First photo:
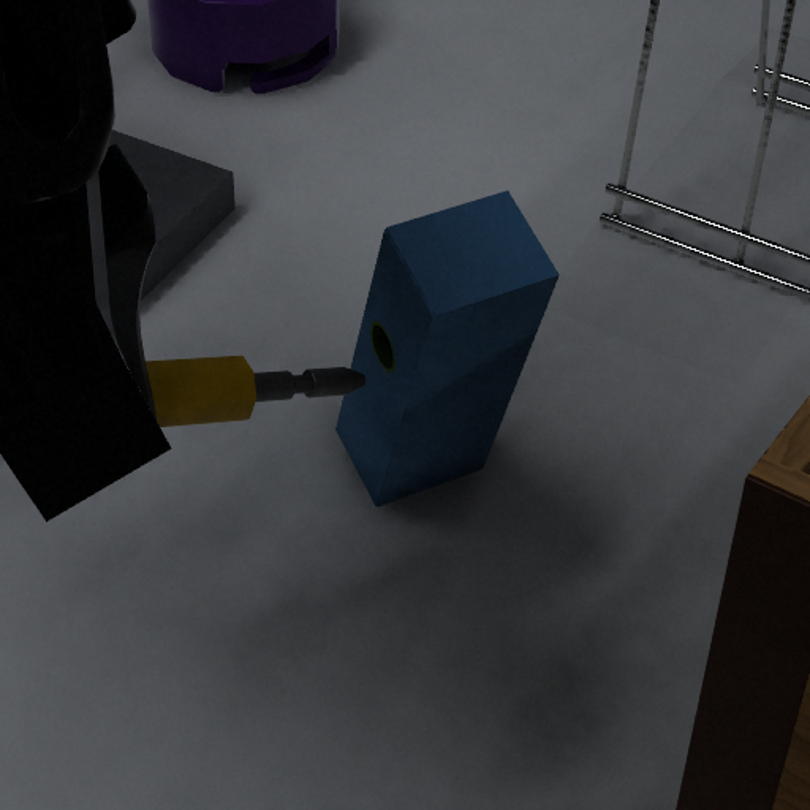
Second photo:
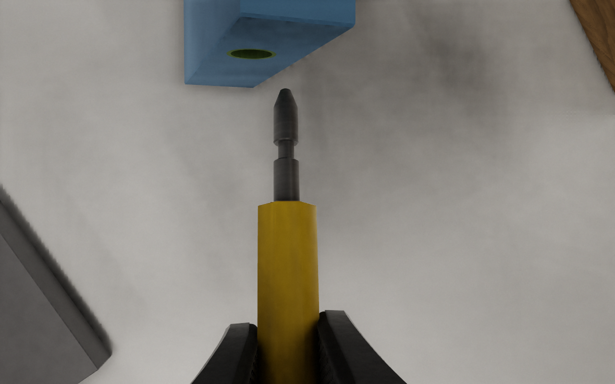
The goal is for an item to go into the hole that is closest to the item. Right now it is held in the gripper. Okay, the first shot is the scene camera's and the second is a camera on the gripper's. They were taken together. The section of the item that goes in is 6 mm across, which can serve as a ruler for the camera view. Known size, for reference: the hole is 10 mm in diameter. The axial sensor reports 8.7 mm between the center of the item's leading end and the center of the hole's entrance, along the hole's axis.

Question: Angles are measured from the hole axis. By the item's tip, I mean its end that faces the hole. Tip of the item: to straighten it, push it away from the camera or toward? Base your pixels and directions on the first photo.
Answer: Toward
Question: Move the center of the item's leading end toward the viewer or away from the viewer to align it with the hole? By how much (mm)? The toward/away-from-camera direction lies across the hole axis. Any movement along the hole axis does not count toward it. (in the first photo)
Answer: Away, 6.2 mm
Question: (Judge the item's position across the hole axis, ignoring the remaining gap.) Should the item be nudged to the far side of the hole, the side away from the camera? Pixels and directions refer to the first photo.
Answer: Yes
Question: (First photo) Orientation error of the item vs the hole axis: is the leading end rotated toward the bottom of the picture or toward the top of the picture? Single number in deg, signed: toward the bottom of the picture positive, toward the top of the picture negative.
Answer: +12
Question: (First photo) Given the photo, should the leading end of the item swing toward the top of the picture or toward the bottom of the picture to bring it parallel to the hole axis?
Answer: Up
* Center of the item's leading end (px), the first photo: x=363, y=379
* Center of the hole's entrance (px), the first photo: x=382, y=347
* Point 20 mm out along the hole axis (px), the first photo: x=298, y=374
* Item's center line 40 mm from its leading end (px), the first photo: x=194, y=391
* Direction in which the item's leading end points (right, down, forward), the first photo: [0.83, -0.07, 0.55]
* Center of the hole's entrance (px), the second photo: x=251, y=54
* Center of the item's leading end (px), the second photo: x=285, y=90
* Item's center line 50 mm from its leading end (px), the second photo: x=287, y=300
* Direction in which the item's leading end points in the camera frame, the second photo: [-0.02, -0.96, 0.27]
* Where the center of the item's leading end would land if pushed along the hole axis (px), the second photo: x=285, y=53
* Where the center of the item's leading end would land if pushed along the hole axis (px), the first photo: x=400, y=367
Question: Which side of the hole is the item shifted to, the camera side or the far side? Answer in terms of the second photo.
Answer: The camera side, 0.9 mm.
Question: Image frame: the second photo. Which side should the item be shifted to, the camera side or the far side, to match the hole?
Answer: The far side, 0.9 mm.
